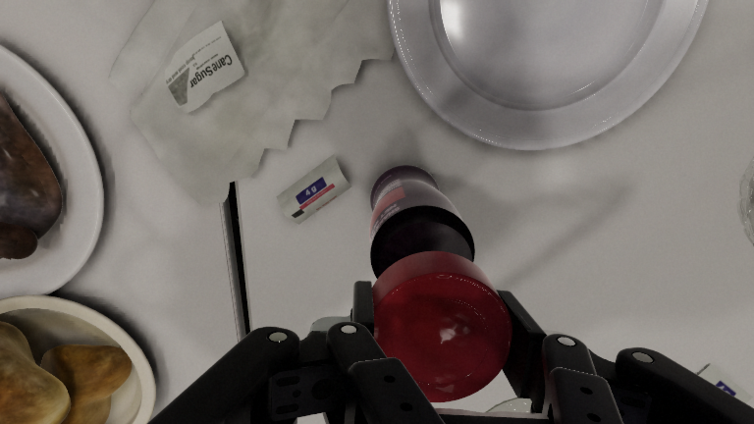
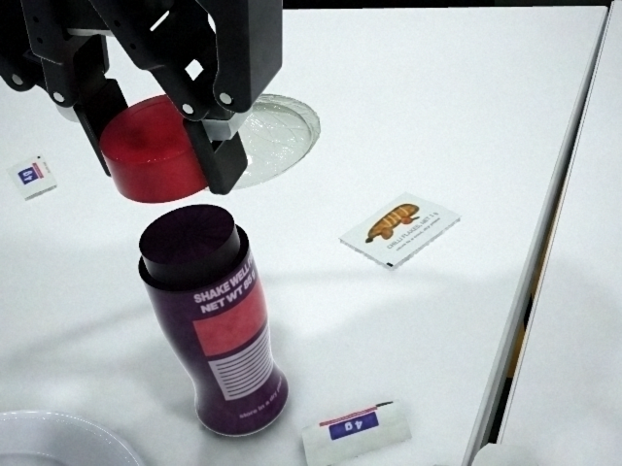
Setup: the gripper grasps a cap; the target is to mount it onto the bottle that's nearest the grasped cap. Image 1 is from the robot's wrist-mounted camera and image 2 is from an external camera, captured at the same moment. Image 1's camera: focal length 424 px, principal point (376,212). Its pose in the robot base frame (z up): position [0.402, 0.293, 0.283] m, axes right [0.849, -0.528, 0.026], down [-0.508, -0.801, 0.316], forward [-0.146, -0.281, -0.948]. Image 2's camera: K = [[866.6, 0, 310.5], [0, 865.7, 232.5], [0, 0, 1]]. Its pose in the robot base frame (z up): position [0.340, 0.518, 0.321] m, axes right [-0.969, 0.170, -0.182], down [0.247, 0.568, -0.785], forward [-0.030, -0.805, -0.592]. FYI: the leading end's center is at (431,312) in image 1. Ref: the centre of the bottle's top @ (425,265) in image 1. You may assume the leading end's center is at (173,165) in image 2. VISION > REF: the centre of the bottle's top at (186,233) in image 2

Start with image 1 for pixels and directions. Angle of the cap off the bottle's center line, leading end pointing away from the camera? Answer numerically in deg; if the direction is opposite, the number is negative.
+3
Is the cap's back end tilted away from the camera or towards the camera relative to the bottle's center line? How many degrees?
Towards, 3°
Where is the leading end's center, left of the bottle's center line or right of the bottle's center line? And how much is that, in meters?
Left, 0.0030 m
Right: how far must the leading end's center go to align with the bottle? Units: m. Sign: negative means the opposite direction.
+0.0030
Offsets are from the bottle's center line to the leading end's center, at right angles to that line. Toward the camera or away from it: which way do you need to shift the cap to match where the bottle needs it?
Toward
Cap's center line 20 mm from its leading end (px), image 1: (439,341)
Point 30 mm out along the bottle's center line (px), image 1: (436,300)
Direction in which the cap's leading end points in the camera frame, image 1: [-0.01, -0.26, 0.96]
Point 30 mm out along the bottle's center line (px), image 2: (167,175)
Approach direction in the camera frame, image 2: [0.18, 0.79, 0.59]
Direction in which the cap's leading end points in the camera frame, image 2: [0.19, 0.75, 0.63]
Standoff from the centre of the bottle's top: 0.0327 m
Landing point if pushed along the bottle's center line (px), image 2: (194,228)
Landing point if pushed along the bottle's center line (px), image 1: (420,273)
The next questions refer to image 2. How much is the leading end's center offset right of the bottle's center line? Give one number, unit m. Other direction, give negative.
+0.0039
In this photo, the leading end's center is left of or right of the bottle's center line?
Right
